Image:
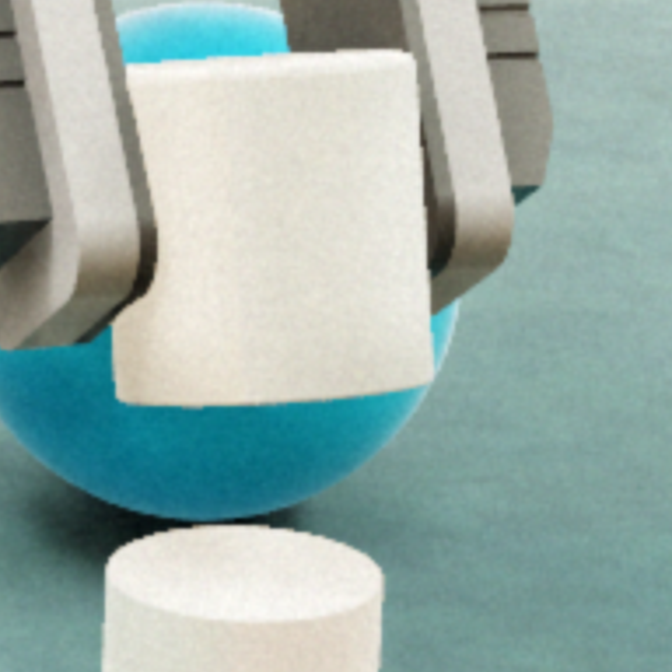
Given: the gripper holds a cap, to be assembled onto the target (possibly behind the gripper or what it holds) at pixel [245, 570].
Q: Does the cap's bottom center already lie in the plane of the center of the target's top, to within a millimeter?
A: No
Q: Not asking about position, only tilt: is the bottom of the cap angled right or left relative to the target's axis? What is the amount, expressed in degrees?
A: Right, 6°
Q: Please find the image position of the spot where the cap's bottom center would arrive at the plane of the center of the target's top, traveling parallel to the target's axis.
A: [266, 558]
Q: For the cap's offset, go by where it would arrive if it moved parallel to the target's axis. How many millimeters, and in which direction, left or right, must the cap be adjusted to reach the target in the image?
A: 1.6 mm, left
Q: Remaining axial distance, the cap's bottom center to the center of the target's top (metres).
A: 0.0143 m
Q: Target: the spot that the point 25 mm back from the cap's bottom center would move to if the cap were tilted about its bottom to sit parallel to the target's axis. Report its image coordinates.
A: [291, 83]
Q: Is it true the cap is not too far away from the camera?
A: No
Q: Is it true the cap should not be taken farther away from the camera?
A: Yes
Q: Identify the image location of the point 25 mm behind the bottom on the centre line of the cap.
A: [256, 73]
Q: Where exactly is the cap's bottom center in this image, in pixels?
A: [274, 389]
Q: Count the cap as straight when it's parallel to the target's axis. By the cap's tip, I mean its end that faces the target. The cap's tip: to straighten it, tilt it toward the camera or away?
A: Away, by 13°.
